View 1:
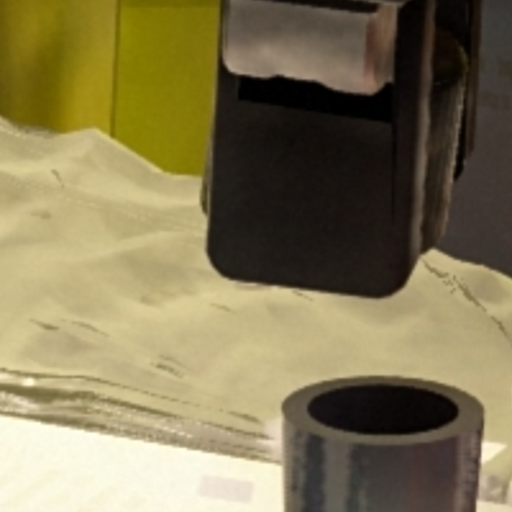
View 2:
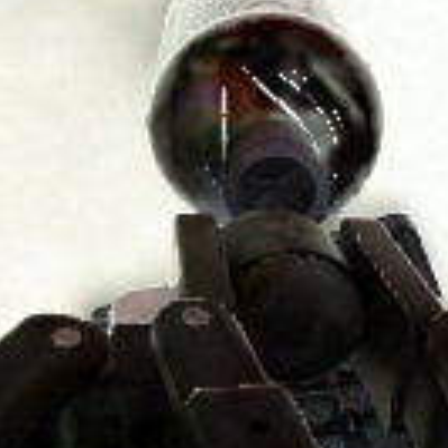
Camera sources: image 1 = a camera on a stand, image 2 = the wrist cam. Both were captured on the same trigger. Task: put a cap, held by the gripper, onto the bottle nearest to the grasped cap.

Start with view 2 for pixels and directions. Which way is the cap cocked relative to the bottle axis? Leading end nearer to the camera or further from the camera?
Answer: Further
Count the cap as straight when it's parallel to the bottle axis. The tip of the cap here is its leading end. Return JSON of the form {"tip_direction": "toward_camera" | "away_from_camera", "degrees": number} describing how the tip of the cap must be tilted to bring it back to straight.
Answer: {"tip_direction": "toward_camera", "degrees": 5}
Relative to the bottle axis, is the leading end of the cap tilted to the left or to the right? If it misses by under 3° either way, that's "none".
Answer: Left
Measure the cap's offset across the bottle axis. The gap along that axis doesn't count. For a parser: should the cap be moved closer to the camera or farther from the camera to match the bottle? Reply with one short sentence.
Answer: It should be moved closer to the camera.
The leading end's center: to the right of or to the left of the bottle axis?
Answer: Left
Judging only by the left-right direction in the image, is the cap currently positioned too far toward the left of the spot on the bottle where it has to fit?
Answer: Yes
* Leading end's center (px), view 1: (322, 215)
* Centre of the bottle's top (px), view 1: (382, 409)
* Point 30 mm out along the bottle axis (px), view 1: (390, 143)
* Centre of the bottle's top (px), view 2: (275, 191)
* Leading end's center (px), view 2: (268, 271)
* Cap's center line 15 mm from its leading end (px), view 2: (284, 307)
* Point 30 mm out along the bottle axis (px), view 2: (288, 263)
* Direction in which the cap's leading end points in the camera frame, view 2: [0.03, -0.27, 0.96]
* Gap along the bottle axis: 21 mm
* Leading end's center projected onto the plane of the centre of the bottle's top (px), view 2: (262, 222)
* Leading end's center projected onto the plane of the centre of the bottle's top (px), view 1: (317, 396)
